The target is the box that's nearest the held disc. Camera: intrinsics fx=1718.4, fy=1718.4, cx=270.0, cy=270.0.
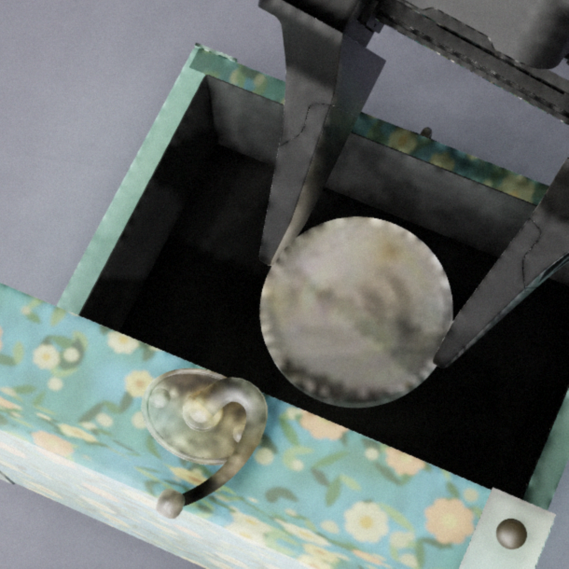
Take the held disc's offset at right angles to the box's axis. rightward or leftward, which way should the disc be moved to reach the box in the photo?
leftward
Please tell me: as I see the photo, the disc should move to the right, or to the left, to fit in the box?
To the left
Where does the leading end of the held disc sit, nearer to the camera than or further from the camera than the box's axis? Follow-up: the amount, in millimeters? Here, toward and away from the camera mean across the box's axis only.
8.5 mm nearer
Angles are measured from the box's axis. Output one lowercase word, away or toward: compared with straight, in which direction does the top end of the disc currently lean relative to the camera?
toward
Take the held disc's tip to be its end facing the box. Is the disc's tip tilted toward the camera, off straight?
No.
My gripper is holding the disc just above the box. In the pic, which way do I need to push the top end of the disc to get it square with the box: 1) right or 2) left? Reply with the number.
1
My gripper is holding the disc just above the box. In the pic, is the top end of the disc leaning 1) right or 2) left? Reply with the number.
2
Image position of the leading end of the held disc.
x=357, y=315
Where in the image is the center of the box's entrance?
x=345, y=298
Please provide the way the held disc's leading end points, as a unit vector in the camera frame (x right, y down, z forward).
[0.10, 0.28, 0.95]
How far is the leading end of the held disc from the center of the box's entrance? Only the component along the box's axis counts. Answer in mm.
8.4 mm
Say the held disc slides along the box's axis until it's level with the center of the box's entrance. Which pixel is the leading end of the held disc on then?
x=356, y=324
